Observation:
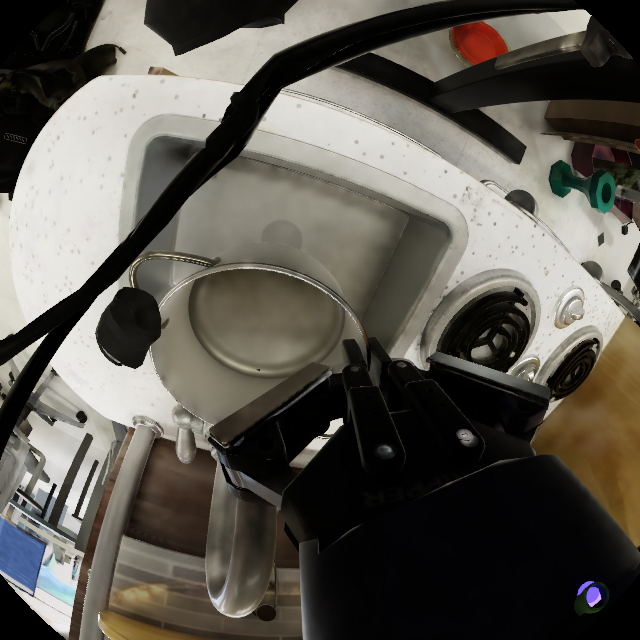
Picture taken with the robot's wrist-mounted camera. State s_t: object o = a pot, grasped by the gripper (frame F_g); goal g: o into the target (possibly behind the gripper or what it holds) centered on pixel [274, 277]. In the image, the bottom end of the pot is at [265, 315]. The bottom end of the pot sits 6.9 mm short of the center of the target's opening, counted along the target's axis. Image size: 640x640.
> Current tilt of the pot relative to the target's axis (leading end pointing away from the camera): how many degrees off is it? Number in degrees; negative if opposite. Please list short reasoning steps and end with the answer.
Leading end at [265, 315]
50 mm back along its center line: [257, 360]
If it were straight, that would be at [256, 360]
The difference has a component of 0.5 px nearer to the camera
At about 1.25 px/mm, that's 0.5 / 1.25 = 0.4 mm
Its rear end leans asin(0.4 / 50) = 0° that way
So: 0
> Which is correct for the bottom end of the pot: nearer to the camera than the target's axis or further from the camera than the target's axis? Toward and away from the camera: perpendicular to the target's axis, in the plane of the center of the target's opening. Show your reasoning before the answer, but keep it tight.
Leading end at [265, 315], target at [274, 277]
Gap along the axis ≈ 6.9 mm
Pushed straight in, it lands at [266, 310]
Its miss has a component of 33.7 px further from the camera
Scale that way ≈ 1.2 px/mm
Offset = 33.7 / 1.2 = 28.1 mm
So: further
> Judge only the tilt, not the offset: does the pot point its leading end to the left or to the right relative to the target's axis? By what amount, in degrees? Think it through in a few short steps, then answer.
Leading end at [265, 315]
50 mm back along its center line: [257, 360]
If it were straight, that would be at [256, 360]
The difference has a component of 0.9 px to the right
At about 1.68 px/mm, that's 0.9 / 1.68 = 0.5 mm
Its rear end leans asin(0.5 / 50) = 1° that way, so its leading end points to the left
So: left, 1 deg
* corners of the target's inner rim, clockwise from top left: [148, 133], [458, 230], [369, 385], [133, 326]
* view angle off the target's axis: 25 deg
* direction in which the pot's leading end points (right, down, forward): [-0.06, -0.54, 0.84]
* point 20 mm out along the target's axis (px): [271, 290]
